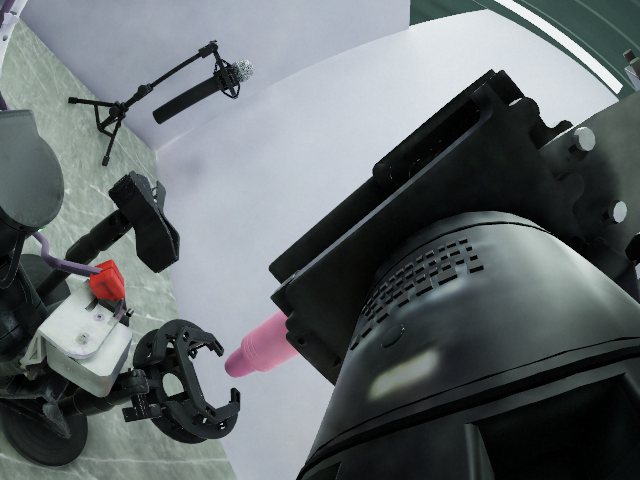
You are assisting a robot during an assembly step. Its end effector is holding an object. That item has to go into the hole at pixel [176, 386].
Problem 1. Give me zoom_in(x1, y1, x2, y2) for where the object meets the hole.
zoom_in(100, 270, 290, 460)
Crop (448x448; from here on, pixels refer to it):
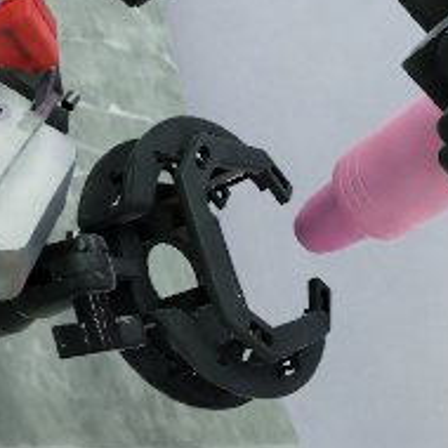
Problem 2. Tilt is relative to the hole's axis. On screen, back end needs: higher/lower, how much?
Lower, 6°
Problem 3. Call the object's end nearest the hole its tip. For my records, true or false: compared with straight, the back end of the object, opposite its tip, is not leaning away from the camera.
True
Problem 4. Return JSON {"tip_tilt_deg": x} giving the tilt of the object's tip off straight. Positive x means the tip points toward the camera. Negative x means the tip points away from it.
{"tip_tilt_deg": -21}
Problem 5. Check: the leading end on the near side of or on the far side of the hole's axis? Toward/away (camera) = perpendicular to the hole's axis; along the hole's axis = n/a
Far side
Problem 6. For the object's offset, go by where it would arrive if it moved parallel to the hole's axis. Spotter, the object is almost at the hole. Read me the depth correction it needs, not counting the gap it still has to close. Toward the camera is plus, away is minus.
+8.6 mm
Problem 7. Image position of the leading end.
[311, 232]
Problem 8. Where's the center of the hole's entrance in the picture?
[179, 274]
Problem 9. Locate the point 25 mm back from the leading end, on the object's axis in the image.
[352, 207]
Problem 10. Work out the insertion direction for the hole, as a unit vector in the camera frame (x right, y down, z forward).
[-0.89, 0.46, 0.04]
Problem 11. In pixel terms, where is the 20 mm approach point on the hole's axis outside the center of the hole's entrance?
[217, 261]
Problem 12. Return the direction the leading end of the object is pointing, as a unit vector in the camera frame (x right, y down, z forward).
[-0.72, 0.60, 0.35]
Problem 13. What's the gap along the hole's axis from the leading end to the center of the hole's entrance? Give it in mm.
57.4 mm
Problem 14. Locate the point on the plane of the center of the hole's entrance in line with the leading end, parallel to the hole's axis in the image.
[195, 275]
